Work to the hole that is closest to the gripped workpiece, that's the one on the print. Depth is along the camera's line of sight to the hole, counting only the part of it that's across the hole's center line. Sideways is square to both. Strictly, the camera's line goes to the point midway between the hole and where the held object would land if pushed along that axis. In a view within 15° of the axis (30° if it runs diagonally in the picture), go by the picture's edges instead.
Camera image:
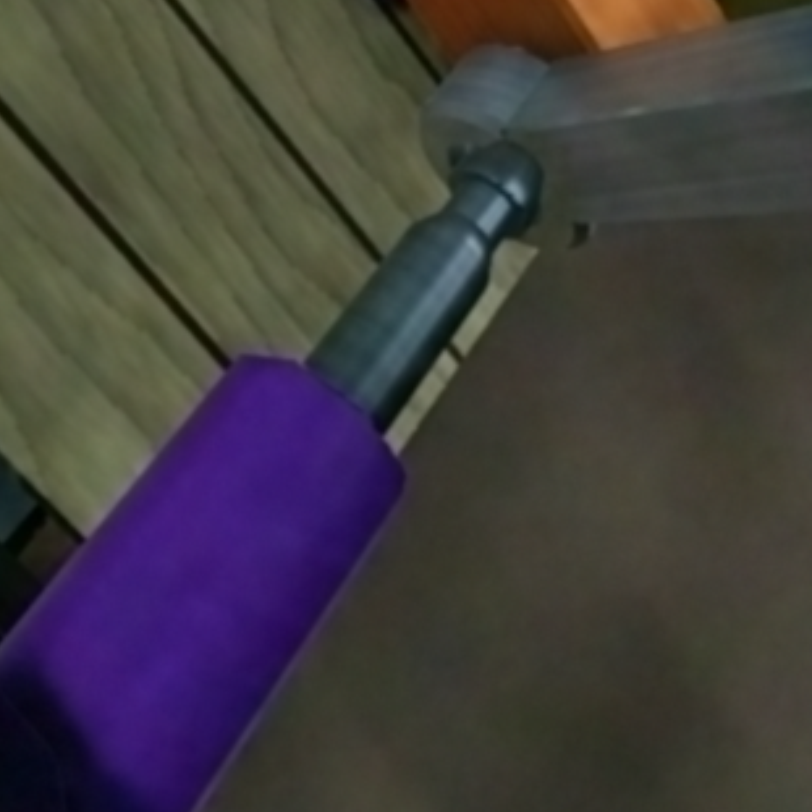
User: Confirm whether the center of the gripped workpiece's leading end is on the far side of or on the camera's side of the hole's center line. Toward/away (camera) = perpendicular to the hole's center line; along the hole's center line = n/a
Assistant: camera's side
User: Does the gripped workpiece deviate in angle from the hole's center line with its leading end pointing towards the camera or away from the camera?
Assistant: away
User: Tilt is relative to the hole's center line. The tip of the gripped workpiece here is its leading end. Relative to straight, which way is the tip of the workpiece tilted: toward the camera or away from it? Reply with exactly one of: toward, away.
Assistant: away
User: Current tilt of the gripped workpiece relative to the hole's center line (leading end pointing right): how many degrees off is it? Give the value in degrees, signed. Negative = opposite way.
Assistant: 0
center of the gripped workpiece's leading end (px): (518, 162)
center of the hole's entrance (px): (495, 183)
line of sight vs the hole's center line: 68 degrees
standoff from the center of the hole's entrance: 1.9 mm
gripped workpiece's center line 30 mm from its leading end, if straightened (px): (176, 618)
